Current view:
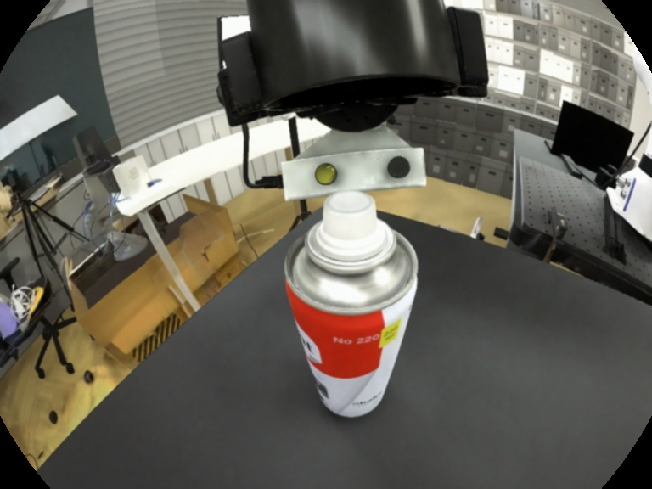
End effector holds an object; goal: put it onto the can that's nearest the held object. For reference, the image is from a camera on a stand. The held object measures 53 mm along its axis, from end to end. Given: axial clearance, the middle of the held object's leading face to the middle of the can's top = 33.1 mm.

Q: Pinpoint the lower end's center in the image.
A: [361, 93]

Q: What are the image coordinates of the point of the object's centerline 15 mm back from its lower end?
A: [352, 43]

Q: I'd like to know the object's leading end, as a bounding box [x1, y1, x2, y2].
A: [263, 76, 460, 110]

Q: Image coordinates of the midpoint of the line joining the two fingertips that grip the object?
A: [357, 46]

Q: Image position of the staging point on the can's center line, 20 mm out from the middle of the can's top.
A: [346, 139]

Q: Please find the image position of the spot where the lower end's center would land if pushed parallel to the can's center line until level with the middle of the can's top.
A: [364, 199]

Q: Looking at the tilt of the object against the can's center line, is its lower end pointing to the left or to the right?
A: Right

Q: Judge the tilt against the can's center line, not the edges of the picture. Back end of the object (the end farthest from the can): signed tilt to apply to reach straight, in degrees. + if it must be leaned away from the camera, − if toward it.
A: -10.9°

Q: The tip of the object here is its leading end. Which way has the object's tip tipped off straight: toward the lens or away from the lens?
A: Toward the lens, by 10.9°.

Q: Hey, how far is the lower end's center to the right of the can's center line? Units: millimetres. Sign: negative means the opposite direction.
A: +4.6

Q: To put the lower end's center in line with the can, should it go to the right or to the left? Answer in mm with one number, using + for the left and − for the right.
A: +4.6
